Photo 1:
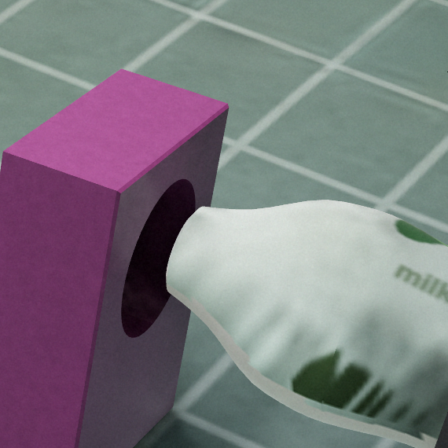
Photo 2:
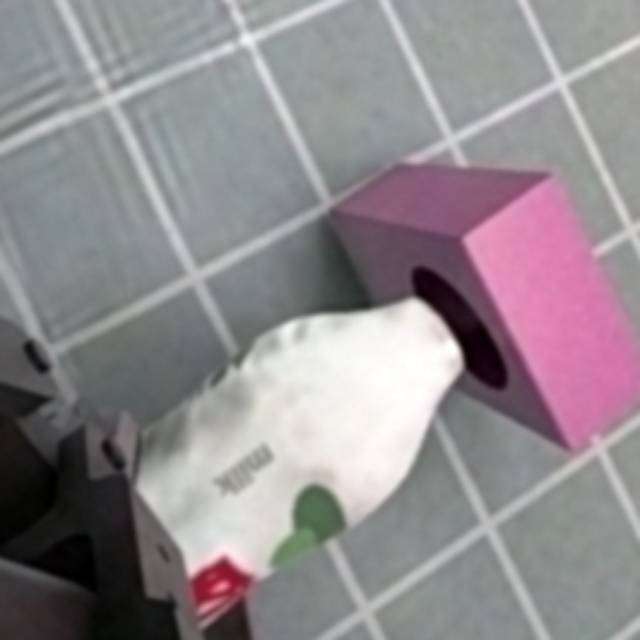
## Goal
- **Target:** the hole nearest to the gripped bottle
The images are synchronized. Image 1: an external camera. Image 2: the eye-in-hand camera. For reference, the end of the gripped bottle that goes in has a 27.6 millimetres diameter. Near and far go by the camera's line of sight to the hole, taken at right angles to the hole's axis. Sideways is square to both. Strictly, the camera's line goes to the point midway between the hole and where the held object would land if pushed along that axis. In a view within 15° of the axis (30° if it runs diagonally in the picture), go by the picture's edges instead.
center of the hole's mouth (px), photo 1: (159, 258)
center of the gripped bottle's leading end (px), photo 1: (183, 248)
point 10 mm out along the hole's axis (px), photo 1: (207, 275)
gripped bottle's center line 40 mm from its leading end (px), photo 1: (385, 330)
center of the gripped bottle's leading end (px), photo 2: (439, 331)
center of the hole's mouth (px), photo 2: (457, 328)
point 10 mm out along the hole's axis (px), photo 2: (420, 355)
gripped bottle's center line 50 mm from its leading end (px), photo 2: (229, 484)
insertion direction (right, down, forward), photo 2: [0.80, -0.52, 0.30]
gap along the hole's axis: 6 mm
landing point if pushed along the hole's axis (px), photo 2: (462, 314)
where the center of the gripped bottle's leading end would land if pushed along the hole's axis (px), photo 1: (153, 237)
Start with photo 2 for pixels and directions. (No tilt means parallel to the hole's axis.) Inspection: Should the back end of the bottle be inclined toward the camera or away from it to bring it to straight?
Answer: The back end should be inclined 4° toward the camera.
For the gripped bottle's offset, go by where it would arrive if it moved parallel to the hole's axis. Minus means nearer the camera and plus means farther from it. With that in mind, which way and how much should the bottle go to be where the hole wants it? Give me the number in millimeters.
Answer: +8 mm
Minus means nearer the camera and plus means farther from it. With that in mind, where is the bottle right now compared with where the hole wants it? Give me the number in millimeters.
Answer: -8 mm
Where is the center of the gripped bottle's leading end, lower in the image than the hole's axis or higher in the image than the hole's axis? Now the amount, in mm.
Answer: higher, 2 mm
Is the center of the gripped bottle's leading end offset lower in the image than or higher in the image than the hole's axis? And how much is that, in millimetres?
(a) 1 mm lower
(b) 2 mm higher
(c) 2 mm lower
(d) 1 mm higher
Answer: b
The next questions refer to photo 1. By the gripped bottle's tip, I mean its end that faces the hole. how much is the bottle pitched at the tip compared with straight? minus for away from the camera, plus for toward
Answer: +3°
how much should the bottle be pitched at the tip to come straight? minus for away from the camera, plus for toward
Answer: -3°
